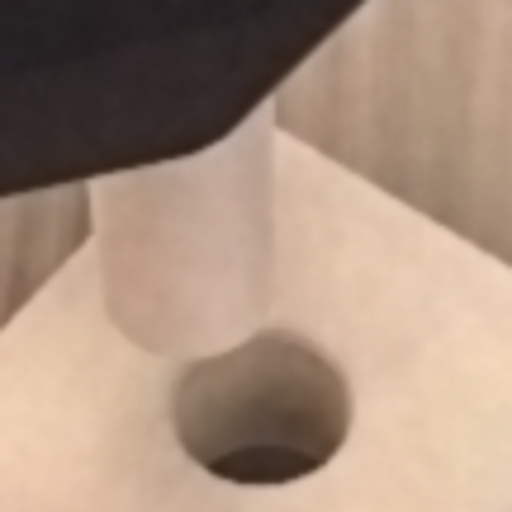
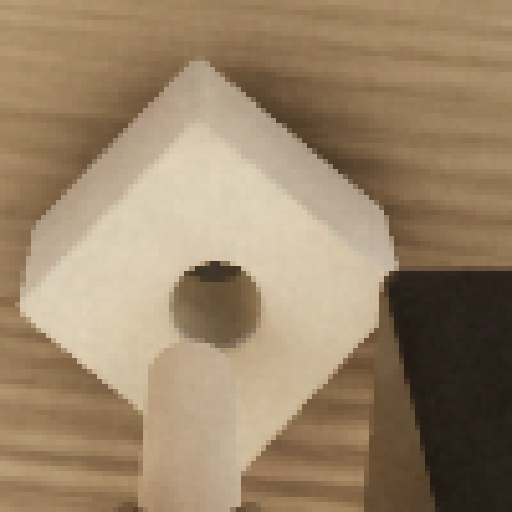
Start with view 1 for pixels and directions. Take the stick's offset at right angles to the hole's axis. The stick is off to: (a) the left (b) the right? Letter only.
a
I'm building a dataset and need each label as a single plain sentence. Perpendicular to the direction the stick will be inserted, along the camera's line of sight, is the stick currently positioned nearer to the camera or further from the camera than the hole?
It is positioned further from the camera.
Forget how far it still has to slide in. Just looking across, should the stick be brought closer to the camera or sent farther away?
closer
